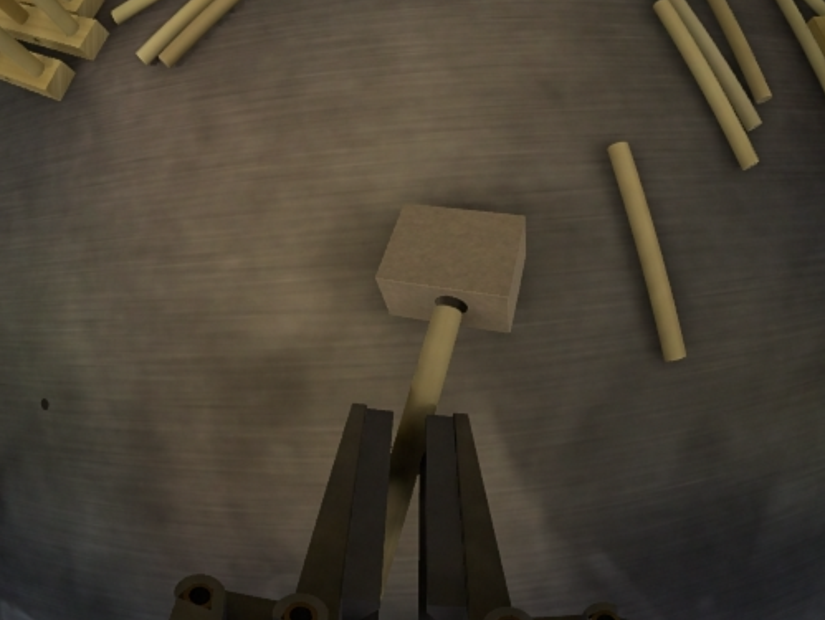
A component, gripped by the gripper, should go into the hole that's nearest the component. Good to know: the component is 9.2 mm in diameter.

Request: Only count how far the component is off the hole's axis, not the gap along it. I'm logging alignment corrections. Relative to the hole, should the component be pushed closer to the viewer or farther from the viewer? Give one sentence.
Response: It should be pushed farther from the viewer.
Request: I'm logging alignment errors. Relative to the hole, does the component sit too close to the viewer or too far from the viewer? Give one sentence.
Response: It sits too close to the viewer.
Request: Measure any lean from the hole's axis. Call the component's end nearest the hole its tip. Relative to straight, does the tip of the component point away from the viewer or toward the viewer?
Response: toward
